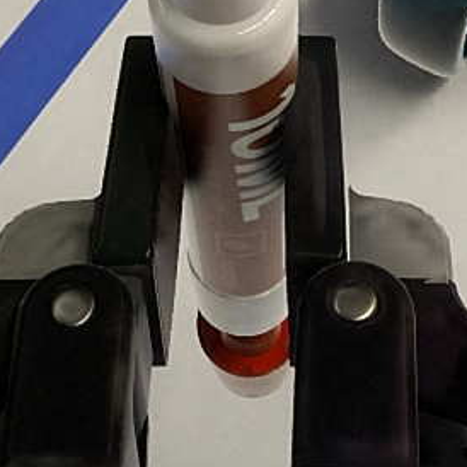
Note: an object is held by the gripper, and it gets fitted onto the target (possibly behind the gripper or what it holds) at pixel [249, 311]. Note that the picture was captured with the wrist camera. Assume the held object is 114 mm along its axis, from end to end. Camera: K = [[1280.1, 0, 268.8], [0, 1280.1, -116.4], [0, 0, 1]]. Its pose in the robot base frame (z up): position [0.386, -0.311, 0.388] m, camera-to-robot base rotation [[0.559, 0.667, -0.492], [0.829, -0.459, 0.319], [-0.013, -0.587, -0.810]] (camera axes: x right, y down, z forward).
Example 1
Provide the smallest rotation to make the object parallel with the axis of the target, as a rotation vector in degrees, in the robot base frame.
[1, 2, 0]

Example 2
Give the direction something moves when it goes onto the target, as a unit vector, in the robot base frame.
[0.00, 0.00, -1.00]

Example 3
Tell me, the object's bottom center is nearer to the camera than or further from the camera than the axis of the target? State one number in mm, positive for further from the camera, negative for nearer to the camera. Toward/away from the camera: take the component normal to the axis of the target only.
3

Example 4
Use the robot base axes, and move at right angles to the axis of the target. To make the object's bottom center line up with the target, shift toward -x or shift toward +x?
+x

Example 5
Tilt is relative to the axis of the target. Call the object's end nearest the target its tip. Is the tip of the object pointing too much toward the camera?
Yes

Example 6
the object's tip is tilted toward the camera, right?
yes

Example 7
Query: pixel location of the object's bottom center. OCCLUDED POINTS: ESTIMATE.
(245, 284)

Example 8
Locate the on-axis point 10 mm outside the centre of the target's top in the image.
(247, 292)

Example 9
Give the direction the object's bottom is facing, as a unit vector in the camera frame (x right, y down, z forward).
[0.02, 0.62, 0.78]

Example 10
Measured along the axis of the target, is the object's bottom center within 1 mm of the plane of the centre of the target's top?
no

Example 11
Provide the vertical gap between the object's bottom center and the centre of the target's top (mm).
6

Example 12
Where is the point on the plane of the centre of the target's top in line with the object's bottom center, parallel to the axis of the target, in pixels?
(246, 295)

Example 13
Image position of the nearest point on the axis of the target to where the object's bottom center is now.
(248, 300)
